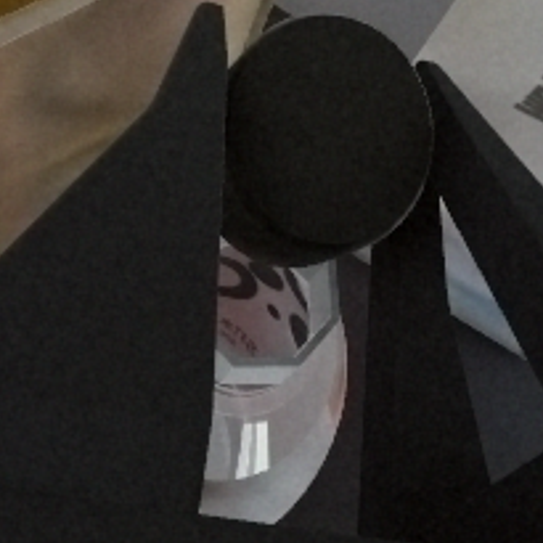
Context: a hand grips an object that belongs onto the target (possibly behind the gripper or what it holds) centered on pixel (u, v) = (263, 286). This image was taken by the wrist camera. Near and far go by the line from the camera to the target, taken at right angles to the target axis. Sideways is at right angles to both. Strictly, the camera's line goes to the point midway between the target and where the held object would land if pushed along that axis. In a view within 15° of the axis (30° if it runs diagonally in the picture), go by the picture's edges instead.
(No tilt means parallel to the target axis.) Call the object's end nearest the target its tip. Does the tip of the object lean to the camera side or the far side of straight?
It leans to the far side, by 10°.

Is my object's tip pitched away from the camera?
Yes.

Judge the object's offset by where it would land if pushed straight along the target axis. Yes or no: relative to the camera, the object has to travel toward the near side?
Yes

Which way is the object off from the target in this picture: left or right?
left

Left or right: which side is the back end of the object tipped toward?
Right
